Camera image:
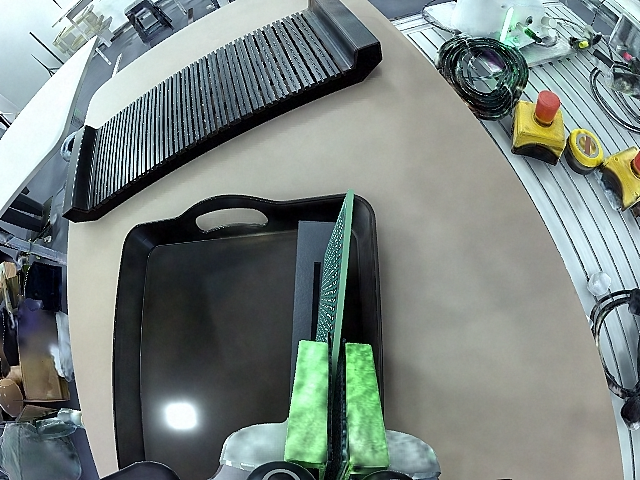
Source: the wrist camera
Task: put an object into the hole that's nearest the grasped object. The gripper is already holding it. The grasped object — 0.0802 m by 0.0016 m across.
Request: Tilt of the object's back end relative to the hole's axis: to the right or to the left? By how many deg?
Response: 1 degree left
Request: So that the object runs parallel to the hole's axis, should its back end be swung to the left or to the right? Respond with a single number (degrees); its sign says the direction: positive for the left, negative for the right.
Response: -1
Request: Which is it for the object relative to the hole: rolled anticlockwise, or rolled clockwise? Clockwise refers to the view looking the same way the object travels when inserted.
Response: clockwise
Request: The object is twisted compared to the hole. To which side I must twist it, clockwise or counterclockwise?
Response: Counterclockwise
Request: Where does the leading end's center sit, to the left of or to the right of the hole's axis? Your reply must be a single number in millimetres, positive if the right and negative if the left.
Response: 2.9
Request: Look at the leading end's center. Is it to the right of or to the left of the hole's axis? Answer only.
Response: right
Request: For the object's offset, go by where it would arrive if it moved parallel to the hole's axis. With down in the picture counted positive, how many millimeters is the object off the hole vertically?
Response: -6.2 mm
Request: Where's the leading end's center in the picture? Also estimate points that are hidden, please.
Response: (319, 317)
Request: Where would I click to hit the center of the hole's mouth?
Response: (314, 327)
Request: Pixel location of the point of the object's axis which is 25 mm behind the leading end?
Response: (321, 320)
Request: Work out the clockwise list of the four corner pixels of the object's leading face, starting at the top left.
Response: (324, 254), (327, 254), (314, 379), (311, 379)
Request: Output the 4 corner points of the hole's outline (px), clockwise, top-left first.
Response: (314, 261), (321, 262), (315, 390), (308, 390)
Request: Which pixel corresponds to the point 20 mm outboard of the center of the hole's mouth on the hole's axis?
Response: (316, 330)
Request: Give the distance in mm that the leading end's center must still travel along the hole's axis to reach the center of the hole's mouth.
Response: Unclear when looking along the axis: probably 0 to 12 mm. A side view would help.
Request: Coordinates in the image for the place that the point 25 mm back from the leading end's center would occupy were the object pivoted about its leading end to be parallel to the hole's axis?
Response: (321, 319)
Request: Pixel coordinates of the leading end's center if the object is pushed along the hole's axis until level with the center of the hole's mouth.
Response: (319, 317)
